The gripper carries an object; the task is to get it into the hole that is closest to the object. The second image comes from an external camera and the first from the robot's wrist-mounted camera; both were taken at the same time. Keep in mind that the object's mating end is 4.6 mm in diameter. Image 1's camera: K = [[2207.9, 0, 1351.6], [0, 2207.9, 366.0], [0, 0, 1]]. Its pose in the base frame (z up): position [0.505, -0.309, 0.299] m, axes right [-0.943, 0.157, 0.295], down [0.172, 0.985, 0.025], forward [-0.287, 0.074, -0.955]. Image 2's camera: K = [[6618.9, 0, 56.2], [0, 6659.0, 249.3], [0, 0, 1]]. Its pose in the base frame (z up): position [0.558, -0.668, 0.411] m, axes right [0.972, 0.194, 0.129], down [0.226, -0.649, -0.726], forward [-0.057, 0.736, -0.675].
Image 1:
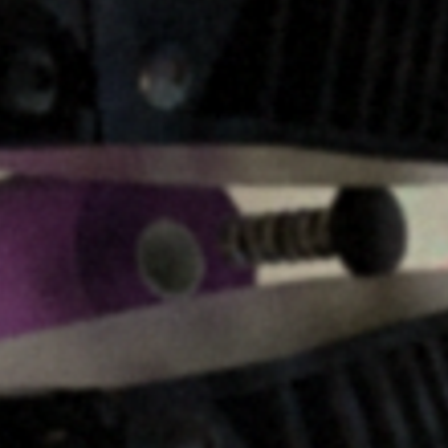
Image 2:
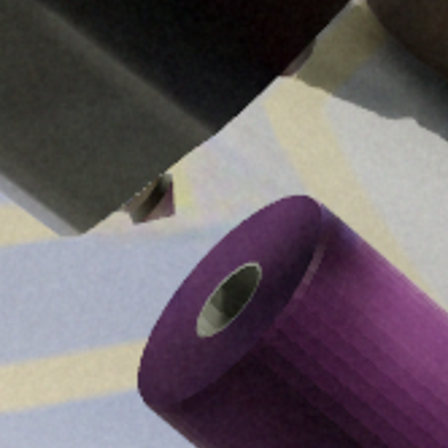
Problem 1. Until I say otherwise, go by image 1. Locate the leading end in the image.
(216, 243)

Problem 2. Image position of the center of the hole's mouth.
(170, 259)

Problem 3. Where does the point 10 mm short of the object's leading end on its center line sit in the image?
(323, 233)

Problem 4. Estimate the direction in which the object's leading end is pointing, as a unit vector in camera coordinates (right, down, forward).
[-0.98, 0.07, 0.20]

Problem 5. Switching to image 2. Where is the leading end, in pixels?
(174, 215)

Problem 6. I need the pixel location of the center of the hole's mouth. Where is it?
(228, 299)

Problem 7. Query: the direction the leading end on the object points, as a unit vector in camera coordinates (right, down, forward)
[0.78, 0.59, 0.22]

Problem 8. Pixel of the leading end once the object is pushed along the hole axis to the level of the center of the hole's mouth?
(255, 284)

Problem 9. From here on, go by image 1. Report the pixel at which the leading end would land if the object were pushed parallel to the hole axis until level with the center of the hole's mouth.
(141, 257)

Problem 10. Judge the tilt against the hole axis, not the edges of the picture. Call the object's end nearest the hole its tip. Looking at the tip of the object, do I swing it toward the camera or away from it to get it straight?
Away

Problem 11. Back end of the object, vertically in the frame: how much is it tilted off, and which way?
4.4°, down

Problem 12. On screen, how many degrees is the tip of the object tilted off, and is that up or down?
4.4°, up

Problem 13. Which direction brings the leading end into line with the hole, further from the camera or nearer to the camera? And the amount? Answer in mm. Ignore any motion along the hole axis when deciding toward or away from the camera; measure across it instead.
2.9 mm further

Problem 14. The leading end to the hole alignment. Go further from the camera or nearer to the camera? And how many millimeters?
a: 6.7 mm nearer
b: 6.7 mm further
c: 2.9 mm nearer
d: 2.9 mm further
d
